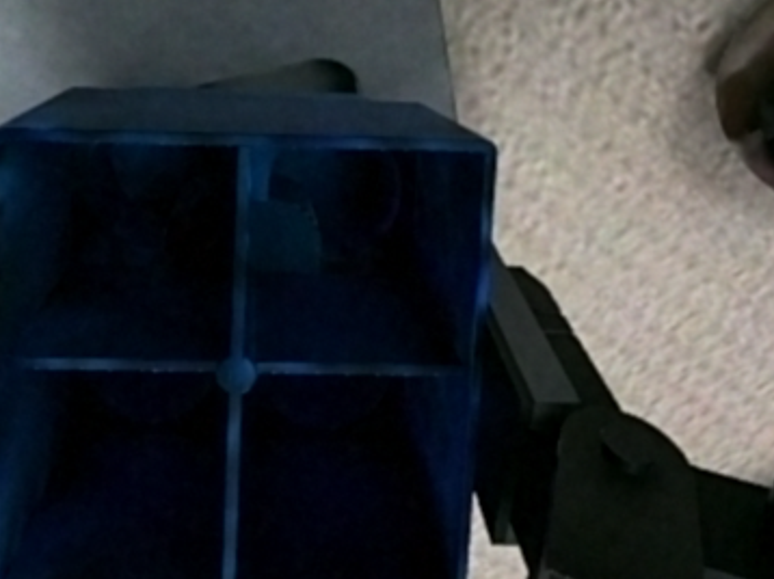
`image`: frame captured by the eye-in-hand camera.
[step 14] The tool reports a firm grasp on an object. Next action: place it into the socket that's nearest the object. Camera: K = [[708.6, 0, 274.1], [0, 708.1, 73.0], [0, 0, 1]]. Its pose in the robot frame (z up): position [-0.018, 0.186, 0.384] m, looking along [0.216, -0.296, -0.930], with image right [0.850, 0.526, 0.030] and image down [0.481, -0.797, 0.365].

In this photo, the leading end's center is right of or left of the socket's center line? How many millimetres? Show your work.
Leading end at (243, 236), socket at (244, 209)
Gap along the axis ≈ 10.0 mm
Pushed straight in, it lands at (243, 210)
Its miss has a component of 1.0 px left
Scale that way ≈ 4.59 px/mm
Offset = 1.0 / 4.59 = 0.2 mm
Answer: Left, 0.2 mm
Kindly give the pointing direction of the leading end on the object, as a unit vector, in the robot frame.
[0.15, -0.24, -0.96]
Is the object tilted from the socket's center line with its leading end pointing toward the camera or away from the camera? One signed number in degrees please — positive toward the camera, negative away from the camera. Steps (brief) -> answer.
If it were straight, the object would be seen about 34° from end-on
It's seen about 18° from end-on
Its back end leans 34 - 18 = 16° toward the camera, so its leading end points away from the camera
Answer: -16
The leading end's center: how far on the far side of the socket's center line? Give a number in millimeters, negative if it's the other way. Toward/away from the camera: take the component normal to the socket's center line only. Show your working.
Leading end at (243, 236), socket at (244, 209)
Gap along the axis ≈ 10.0 mm
Pushed straight in, it lands at (243, 210)
Its miss has a component of 0.5 px away from the camera
Scale that way ≈ 3.94 px/mm
Offset = 0.5 / 3.94 = 0.1 mm
Answer: 0.1
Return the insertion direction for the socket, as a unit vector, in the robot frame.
[0.00, 0.00, -1.00]
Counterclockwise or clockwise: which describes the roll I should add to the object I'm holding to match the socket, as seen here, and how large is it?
Counterclockwise, 16°.
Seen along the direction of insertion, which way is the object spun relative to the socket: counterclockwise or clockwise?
It's spun clockwise.
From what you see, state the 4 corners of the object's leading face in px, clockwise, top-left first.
(100, 84), (395, 95), (379, 381), (95, 374)
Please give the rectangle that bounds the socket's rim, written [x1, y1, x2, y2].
[65, 49, 403, 345]
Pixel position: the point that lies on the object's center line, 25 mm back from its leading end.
(240, 283)
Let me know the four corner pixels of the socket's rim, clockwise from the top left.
(65, 114), (354, 49), (403, 293), (152, 345)
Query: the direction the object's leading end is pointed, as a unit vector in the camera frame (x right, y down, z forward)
[-0.03, -0.09, 1.00]
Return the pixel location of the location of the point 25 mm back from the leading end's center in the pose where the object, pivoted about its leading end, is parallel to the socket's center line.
(241, 320)
